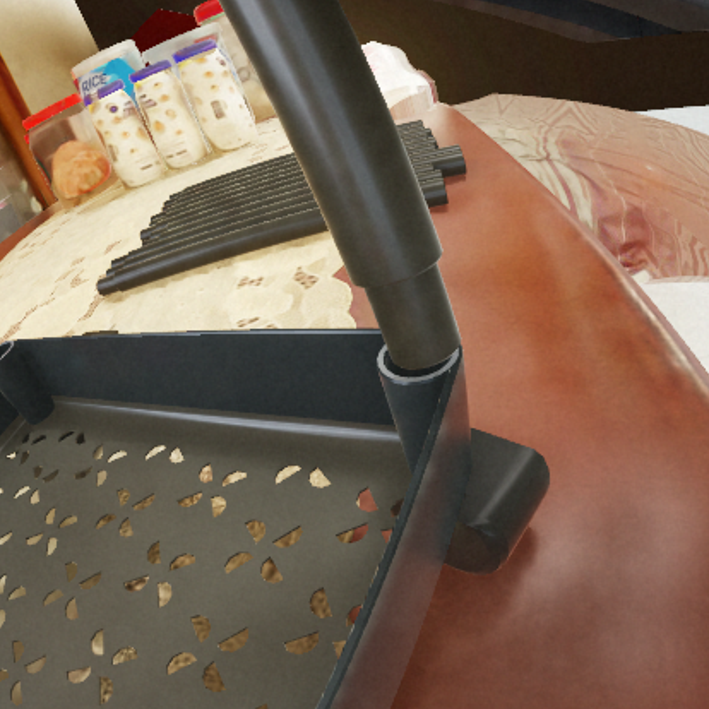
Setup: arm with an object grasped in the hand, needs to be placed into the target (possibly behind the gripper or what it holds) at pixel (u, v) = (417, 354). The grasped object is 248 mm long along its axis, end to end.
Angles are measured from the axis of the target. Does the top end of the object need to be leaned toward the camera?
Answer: Yes

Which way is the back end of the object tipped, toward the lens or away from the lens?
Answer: Away from the lens

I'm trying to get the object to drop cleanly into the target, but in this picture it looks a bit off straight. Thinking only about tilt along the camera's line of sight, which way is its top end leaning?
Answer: Away from the camera

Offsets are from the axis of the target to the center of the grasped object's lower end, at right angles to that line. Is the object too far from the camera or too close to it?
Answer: Too close to the camera, by 9 mm.

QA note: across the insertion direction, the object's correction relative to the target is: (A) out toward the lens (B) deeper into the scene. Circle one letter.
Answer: B

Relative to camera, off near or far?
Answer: Near

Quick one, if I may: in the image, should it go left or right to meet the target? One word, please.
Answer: left

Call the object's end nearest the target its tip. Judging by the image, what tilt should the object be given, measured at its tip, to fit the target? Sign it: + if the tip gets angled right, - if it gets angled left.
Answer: -6°

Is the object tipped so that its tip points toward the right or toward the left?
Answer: Its tip points toward the right.
